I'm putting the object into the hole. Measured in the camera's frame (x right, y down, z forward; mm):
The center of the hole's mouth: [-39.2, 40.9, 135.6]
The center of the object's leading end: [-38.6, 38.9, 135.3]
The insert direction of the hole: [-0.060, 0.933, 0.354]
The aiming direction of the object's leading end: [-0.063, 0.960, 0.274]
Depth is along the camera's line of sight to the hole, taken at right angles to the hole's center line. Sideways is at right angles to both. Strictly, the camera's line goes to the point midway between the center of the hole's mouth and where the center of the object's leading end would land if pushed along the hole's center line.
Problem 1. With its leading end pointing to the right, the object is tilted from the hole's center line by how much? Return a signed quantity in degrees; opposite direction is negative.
-2

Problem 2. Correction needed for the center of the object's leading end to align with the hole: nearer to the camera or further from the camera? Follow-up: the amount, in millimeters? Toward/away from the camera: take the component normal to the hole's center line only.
0.3 mm nearer

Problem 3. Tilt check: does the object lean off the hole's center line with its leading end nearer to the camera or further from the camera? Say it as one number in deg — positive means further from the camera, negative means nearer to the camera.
-5

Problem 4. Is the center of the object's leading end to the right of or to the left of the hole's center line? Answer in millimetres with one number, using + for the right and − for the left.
0.6
